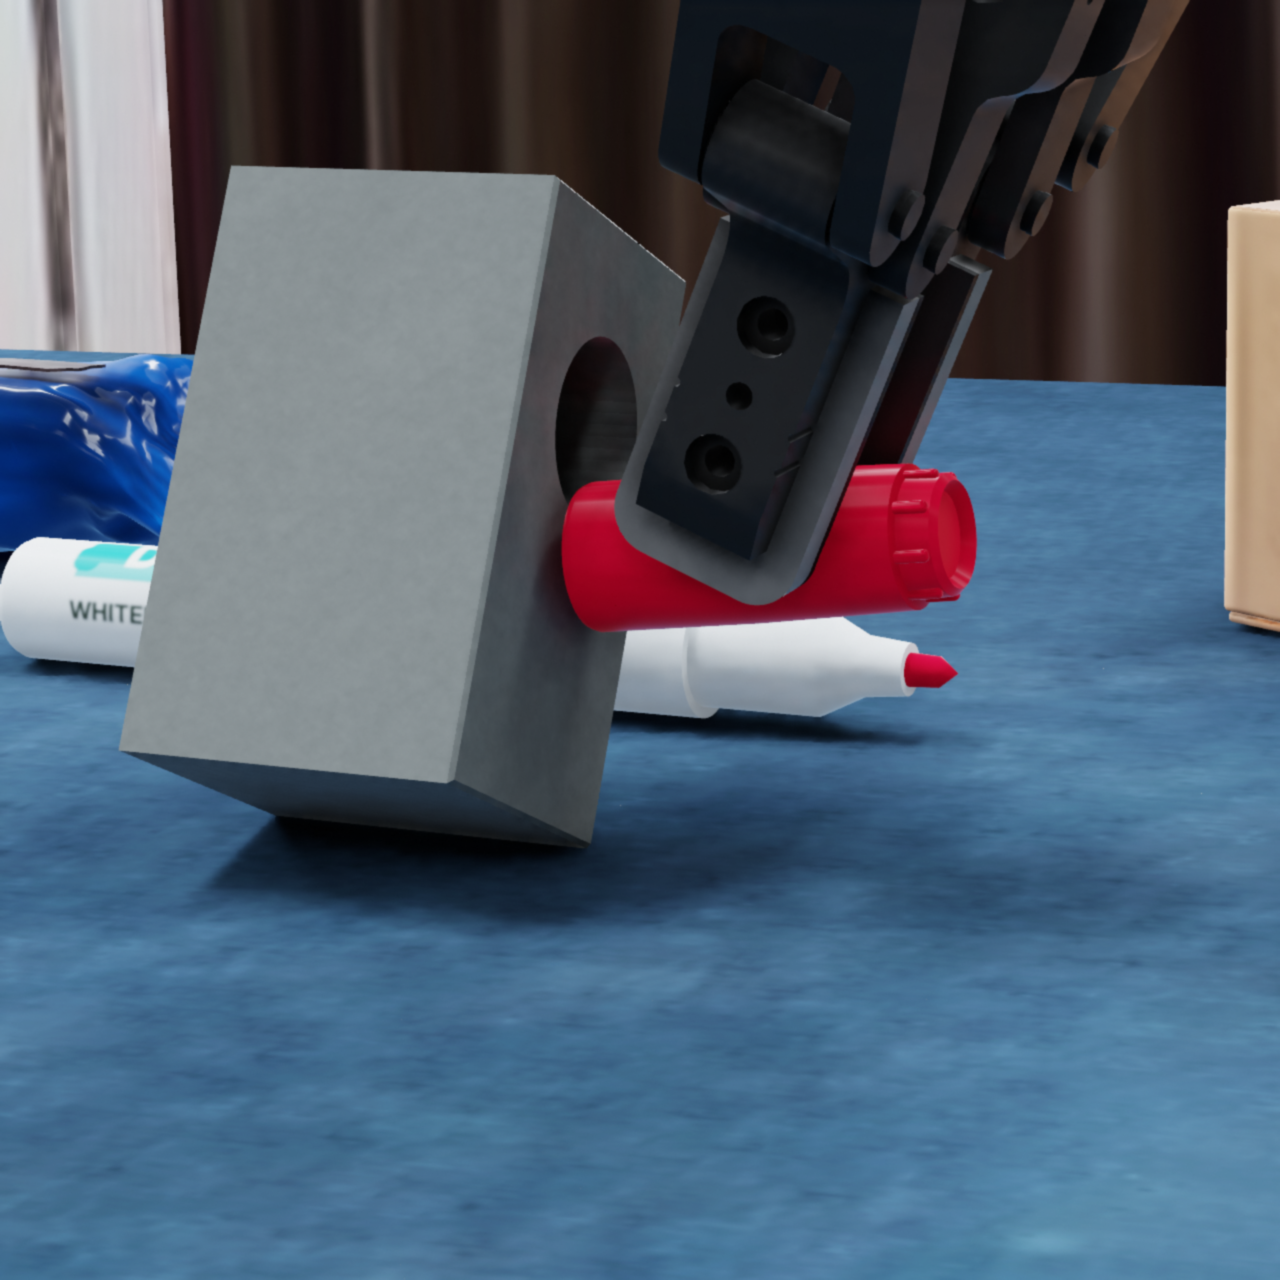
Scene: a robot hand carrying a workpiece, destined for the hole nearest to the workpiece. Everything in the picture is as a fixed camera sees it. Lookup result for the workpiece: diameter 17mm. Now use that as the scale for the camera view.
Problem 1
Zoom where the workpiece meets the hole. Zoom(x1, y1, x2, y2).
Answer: zoom(370, 140, 1110, 880)
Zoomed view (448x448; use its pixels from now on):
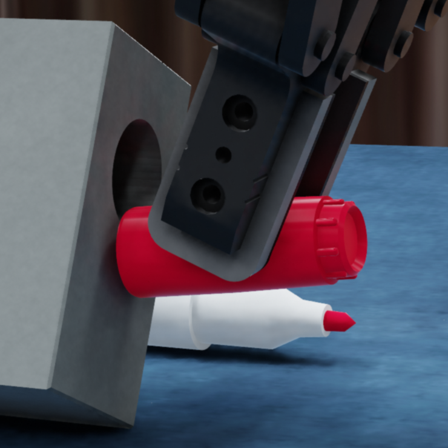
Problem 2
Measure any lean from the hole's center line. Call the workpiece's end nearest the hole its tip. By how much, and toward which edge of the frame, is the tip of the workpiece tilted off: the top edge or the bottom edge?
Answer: 7° toward the bottom edge
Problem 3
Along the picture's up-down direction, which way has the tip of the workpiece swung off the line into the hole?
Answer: Downward
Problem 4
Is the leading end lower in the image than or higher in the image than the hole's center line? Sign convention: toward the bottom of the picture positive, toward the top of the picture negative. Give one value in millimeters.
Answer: 14
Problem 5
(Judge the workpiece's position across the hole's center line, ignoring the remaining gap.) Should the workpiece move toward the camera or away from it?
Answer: away
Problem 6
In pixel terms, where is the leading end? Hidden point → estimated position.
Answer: (135, 252)
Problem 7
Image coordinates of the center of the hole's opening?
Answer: (137, 175)
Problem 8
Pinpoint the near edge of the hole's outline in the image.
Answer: (112, 173)
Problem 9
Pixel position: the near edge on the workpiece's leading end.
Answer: (115, 252)
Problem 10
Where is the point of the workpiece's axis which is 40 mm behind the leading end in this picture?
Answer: (336, 239)
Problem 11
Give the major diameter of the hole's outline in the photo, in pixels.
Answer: 114 px
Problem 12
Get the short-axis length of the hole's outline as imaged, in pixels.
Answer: 49 px
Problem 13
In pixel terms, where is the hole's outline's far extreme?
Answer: (161, 178)
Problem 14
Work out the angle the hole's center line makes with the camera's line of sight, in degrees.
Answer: 64 degrees
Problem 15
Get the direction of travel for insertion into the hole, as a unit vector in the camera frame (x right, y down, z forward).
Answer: [-0.90, -0.07, 0.42]
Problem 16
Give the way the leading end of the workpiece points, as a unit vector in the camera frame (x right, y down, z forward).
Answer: [-0.91, 0.05, 0.42]
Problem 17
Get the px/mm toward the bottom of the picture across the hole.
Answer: 5.3
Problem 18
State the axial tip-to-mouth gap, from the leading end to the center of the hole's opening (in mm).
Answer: 3 mm
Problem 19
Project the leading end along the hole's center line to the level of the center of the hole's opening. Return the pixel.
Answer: (120, 251)
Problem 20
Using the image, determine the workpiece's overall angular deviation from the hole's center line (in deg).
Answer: 7 degrees
